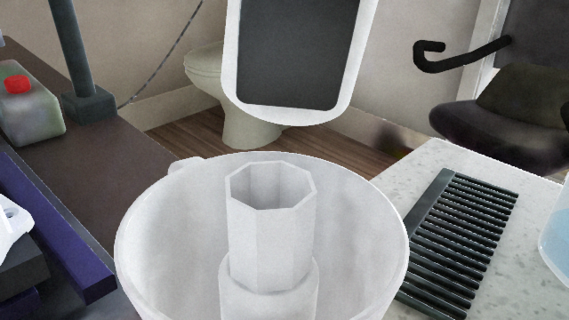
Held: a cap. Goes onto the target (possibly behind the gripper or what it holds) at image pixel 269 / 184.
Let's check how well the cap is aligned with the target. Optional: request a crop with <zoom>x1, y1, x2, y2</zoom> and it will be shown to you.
<zoom>160, 0, 410, 250</zoom>
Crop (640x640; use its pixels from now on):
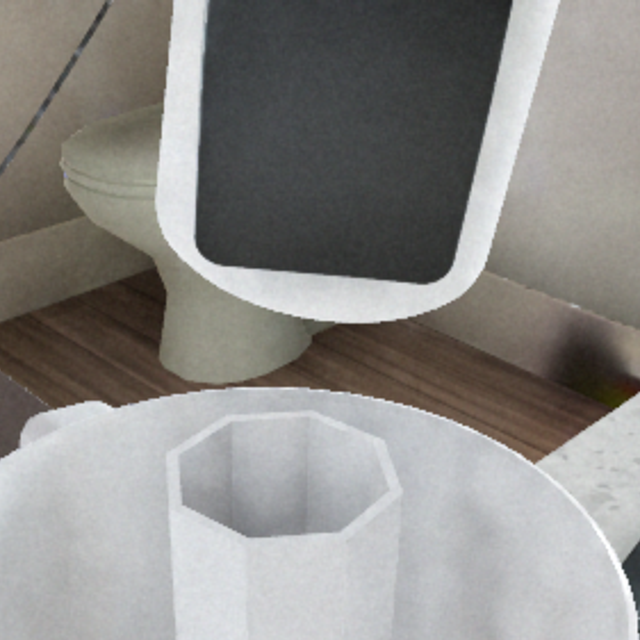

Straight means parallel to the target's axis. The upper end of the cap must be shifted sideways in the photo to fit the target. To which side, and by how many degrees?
Left, 7°

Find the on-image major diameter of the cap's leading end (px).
327 px

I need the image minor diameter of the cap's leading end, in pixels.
166 px

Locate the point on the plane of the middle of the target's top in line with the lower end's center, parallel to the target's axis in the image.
[313, 474]

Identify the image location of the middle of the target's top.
[281, 472]

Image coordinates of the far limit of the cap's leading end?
[322, 160]

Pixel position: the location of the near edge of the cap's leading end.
[318, 328]

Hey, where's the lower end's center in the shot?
[320, 234]

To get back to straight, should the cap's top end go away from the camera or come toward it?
Away

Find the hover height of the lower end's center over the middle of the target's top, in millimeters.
30.4 mm

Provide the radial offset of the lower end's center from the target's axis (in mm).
3.9 mm
